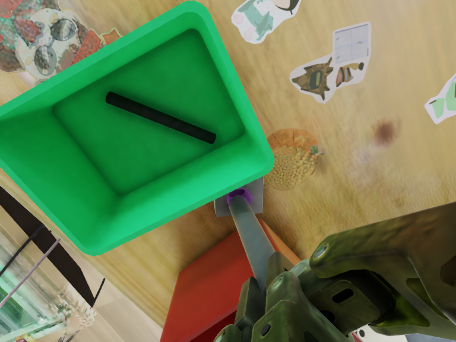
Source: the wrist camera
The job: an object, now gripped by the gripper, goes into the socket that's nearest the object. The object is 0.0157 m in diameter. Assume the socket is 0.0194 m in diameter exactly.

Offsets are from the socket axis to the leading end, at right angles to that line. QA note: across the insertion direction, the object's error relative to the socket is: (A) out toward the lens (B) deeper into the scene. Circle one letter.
B

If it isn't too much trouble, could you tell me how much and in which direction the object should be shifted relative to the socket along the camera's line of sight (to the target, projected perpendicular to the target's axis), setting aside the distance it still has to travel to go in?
2.1 mm toward the camera

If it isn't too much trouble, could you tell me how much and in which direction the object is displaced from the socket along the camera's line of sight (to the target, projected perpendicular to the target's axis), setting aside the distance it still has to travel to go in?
2.1 mm away from the camera

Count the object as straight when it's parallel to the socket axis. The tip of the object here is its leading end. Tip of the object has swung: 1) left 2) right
1

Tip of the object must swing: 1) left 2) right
2

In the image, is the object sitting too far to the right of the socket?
No

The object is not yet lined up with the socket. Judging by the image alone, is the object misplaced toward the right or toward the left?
Toward the left

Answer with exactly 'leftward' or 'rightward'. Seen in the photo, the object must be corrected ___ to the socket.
rightward

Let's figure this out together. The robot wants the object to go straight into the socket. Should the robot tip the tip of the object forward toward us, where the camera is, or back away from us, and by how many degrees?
Forward toward us, 6 degrees.

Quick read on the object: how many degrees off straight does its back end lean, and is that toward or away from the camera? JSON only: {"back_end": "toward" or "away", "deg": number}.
{"back_end": "toward", "deg": 6}

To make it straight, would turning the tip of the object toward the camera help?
Yes
